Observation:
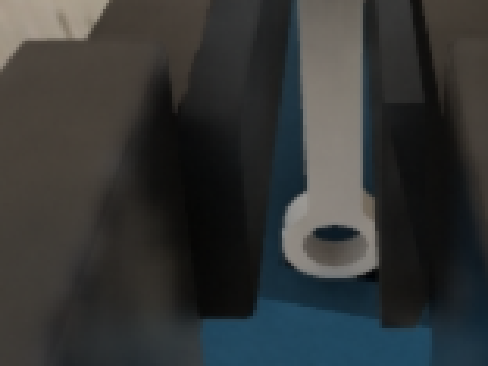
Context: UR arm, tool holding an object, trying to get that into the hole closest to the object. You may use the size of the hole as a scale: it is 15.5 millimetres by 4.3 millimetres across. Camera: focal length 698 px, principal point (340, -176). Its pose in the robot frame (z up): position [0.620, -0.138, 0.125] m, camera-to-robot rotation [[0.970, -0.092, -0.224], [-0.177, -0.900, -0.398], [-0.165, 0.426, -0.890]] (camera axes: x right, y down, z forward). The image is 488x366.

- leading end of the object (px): (336, 266)
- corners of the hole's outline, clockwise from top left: (285, 237), (384, 254), (381, 282), (278, 265)
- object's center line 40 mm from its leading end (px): (330, 60)
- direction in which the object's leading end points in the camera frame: [0.01, 0.90, 0.44]
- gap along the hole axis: 2.8 mm
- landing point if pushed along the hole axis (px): (336, 278)
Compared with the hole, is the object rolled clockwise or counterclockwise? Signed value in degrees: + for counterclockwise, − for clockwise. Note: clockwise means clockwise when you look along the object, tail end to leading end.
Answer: +9
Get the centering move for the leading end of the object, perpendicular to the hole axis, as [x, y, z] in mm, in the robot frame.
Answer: [-1.1, 0.2, -2.6]
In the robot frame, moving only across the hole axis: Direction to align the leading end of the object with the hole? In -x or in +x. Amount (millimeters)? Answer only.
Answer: -x, 1.1 mm
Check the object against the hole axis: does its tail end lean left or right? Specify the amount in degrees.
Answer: left, 1°
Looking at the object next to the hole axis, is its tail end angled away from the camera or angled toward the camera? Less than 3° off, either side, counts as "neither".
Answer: neither
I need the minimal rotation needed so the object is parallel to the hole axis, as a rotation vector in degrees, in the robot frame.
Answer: [-1, 0, -1]
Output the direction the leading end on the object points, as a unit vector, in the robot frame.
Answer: [-0.17, -0.99, -0.01]
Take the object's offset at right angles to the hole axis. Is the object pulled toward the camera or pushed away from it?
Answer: pulled
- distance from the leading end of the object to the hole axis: 2.8 mm
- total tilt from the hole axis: 1°
